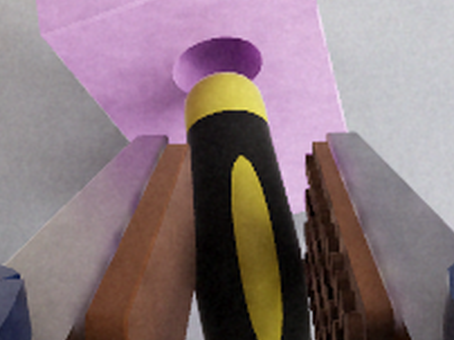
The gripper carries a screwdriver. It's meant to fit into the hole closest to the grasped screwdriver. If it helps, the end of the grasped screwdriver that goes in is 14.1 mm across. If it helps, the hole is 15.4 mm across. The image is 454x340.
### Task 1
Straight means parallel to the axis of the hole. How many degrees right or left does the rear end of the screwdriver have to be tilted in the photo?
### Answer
3° right.
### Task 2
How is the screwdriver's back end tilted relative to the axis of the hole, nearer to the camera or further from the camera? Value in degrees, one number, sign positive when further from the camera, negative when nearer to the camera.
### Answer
-1
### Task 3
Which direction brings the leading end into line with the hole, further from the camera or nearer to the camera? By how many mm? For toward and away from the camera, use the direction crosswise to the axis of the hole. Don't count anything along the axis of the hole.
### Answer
0.1 mm further
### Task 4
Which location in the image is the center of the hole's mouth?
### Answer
(217, 68)
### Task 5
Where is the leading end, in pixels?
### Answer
(220, 87)
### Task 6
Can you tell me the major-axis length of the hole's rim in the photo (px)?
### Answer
91
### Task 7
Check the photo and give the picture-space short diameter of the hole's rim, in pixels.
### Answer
58
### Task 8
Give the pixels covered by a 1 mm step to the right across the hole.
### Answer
5.9
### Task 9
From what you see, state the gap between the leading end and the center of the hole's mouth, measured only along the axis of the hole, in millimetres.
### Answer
3.9
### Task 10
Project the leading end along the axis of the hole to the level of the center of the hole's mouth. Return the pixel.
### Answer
(216, 68)
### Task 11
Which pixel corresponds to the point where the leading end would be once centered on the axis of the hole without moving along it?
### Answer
(222, 87)
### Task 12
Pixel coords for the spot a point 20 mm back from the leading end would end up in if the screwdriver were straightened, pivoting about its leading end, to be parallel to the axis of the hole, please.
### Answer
(244, 192)
